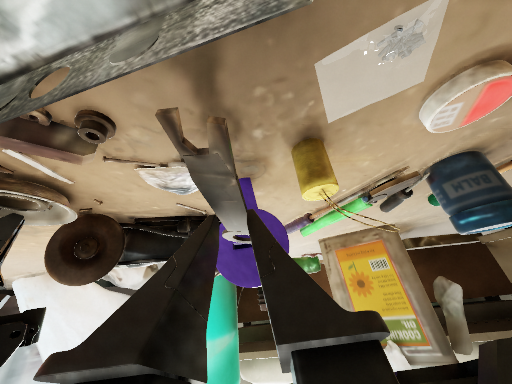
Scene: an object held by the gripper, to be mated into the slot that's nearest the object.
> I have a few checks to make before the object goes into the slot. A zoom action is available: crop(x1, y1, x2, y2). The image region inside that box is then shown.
crop(180, 170, 280, 270)
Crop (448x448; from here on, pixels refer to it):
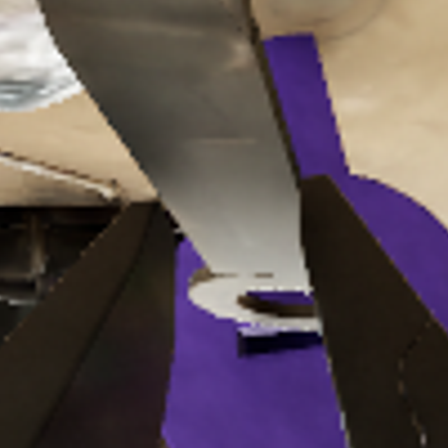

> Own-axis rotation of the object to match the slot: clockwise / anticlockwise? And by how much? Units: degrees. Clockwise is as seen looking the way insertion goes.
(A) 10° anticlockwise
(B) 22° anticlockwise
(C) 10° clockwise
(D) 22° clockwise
A

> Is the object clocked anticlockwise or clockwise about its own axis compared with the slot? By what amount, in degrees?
Clockwise, 10°

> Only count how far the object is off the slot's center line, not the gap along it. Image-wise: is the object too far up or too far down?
Too far down

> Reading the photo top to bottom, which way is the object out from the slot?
Toward the bottom

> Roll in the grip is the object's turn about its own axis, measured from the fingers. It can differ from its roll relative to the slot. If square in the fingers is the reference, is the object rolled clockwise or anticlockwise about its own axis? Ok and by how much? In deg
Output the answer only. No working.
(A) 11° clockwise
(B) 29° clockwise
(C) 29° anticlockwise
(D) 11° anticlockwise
A

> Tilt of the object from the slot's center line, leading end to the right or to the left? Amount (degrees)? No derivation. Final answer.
Left, 1°

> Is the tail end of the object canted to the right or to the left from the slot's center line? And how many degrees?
Right, 1°

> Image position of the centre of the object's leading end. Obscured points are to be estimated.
[304, 322]

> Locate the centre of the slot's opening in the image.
[314, 332]

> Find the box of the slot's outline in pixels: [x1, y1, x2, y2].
[235, 307, 394, 357]

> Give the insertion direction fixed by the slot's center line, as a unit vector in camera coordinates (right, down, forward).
[0.09, 0.45, 0.89]

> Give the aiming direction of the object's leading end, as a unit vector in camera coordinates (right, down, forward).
[0.07, 0.47, 0.88]

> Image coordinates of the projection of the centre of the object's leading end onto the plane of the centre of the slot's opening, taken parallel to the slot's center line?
[321, 349]
